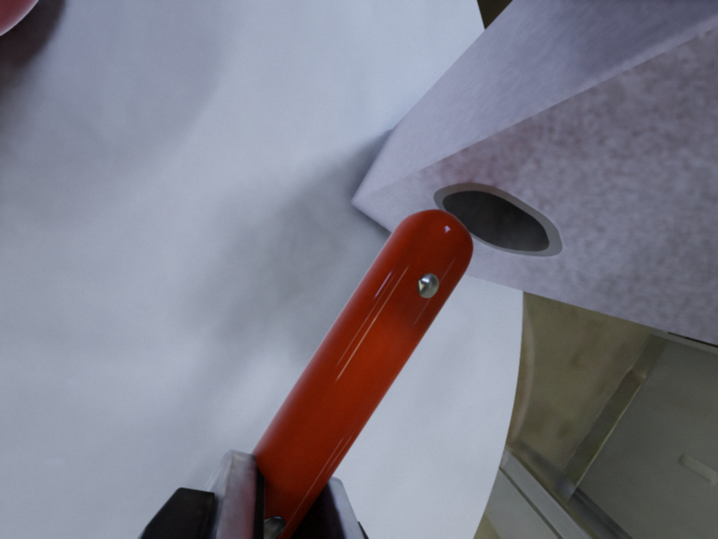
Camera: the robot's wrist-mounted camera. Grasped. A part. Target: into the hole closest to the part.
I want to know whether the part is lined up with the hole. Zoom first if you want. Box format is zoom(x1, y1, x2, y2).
zoom(240, 100, 600, 460)
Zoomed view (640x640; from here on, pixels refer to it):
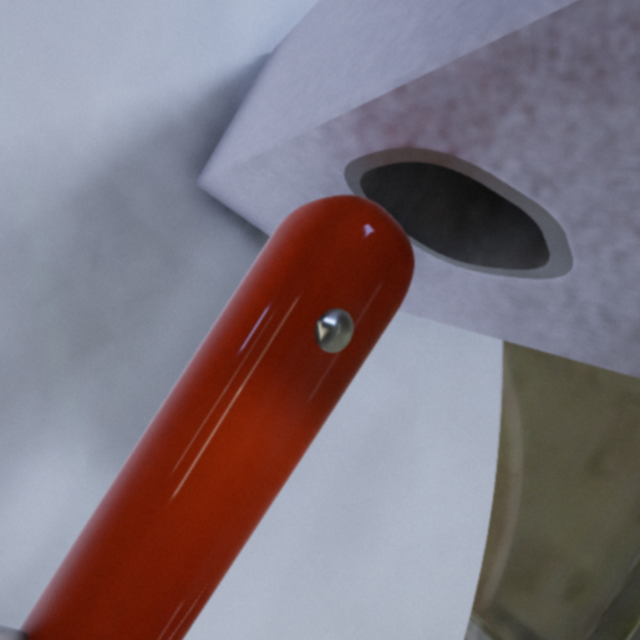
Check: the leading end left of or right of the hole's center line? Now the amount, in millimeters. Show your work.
Leading end at (372, 212), hole at (446, 221)
Gap along the axis ≈ 3.3 mm
Pushed straight in, it lands at (386, 190)
Its miss has a component of 68.6 px left
Scale that way ≈ 8.49 px/mm
Offset = 68.6 / 8.49 = 8.1 mm
Answer: 8.1 mm left
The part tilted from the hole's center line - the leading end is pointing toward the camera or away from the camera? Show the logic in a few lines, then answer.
If it were straight, the part would be seen about 69° from end-on
It's seen about 62° from end-on
Its rear end leans 69 - 62 = 7° toward the camera, so its leading end points away from the camera
Answer: Away
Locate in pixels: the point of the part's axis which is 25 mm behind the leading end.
(264, 376)
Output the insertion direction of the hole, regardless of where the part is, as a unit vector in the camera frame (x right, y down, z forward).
[0.51, -0.86, -0.02]
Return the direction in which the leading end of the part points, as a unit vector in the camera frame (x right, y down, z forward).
[0.57, -0.82, 0.08]
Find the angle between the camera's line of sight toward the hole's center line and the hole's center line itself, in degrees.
66
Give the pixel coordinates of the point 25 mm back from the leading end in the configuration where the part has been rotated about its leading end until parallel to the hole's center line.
(272, 380)
